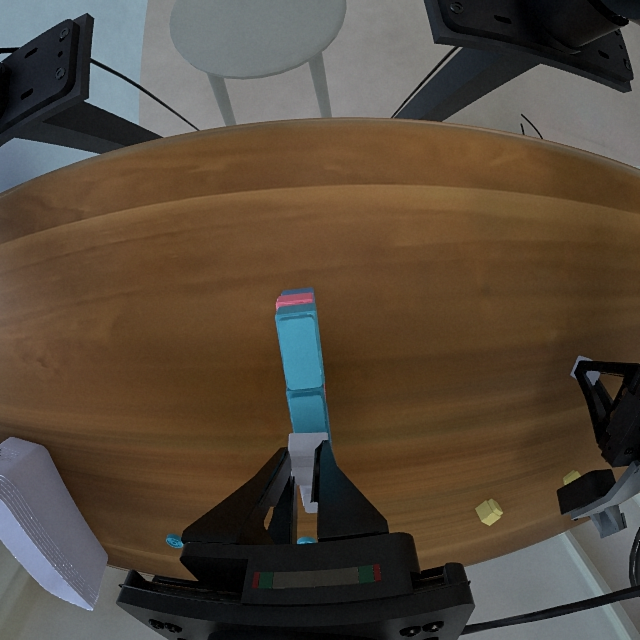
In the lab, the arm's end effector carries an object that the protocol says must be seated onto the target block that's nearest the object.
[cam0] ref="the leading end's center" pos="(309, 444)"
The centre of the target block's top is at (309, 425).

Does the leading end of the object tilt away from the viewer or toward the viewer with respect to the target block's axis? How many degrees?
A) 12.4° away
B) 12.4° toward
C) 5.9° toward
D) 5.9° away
B
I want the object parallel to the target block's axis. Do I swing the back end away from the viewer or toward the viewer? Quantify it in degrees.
toward, 12.4°
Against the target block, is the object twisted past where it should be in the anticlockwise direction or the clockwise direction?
clockwise
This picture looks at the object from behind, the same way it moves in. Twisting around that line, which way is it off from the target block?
Clockwise.
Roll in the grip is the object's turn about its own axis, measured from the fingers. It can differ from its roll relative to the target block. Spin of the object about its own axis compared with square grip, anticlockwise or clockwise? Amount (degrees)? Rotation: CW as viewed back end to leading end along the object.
clockwise, 9.2°
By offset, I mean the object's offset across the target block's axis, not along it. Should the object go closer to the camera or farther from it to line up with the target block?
Closer
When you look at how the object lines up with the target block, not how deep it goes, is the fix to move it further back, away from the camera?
No
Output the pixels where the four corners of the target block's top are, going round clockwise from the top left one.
(287, 398), (322, 394), (329, 450), (298, 453)
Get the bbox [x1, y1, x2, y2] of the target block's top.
[287, 394, 329, 453]
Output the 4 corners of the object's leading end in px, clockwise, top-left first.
(288, 433), (327, 431), (328, 454), (292, 455)
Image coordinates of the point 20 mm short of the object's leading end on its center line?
(309, 475)
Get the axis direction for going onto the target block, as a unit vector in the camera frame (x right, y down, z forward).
[-0.03, -0.31, 0.95]
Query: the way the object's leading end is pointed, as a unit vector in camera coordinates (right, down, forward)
[-0.02, -0.50, 0.86]
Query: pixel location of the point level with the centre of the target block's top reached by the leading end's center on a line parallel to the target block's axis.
(309, 437)
